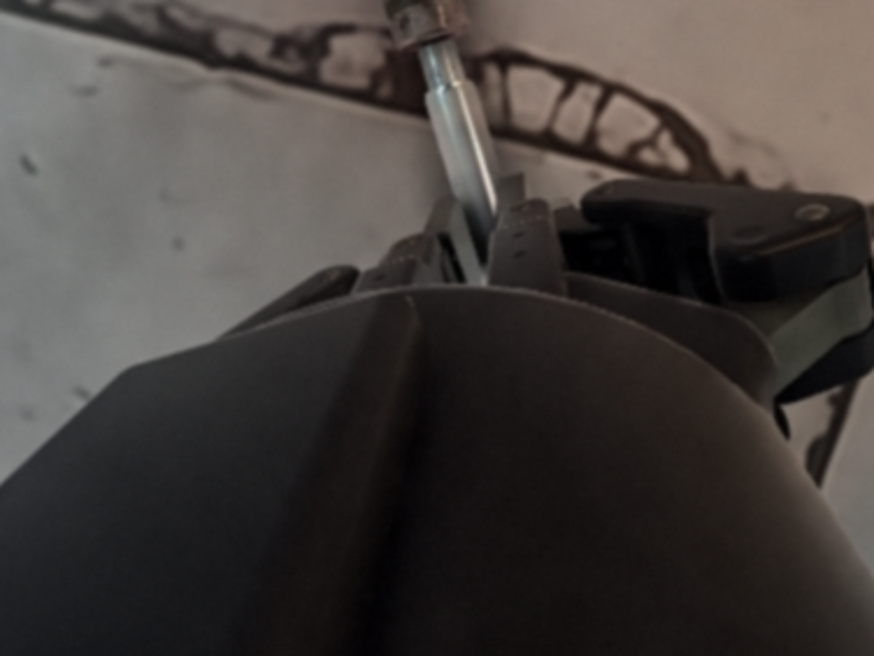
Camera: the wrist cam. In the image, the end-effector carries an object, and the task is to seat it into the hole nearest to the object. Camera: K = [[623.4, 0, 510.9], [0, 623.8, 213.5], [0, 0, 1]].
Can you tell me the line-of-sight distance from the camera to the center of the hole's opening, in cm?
18.6 cm

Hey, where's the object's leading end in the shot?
(436, 47)

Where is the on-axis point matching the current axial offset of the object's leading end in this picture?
(436, 46)

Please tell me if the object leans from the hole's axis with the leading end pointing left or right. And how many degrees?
Right, 1 deg

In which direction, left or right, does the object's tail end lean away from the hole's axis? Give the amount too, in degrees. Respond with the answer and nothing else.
Left, 1 deg

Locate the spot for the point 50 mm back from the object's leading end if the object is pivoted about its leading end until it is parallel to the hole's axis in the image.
(488, 211)

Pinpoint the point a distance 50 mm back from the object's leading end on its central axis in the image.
(486, 212)

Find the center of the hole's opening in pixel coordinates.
(434, 40)

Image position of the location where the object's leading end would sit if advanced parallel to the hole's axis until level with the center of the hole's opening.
(434, 41)

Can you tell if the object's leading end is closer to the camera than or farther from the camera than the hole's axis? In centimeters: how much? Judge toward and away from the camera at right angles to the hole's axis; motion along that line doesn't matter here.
Can't tell exactly from this view: somewhere between 0.10 cm closer and 1.70 cm farther. I'd look again from closer, or from another side.

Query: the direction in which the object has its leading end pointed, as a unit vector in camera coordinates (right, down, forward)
[-0.29, -0.95, -0.06]

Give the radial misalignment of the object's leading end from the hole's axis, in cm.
0.23 cm
